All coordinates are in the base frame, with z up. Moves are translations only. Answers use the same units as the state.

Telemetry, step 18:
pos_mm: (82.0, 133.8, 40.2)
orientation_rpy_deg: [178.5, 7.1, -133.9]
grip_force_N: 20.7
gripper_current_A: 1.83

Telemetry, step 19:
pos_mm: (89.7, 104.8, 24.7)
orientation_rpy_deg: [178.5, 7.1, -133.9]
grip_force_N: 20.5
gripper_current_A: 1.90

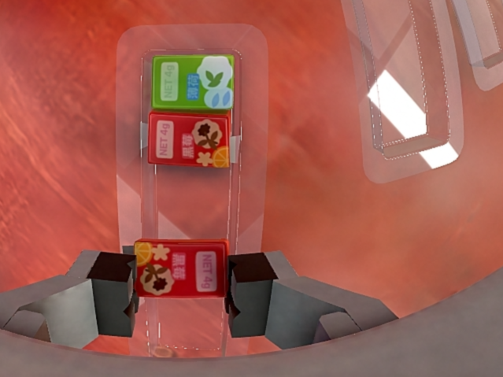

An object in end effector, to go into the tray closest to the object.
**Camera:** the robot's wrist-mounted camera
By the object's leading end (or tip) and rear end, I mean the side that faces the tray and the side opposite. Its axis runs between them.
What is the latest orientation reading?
[178.5, 7.1, -133.9]
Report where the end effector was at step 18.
(82.0, 133.8, 40.2)
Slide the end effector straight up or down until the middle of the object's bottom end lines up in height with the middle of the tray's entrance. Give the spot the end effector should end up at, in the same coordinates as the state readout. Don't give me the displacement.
(89.7, 104.8, 13.3)
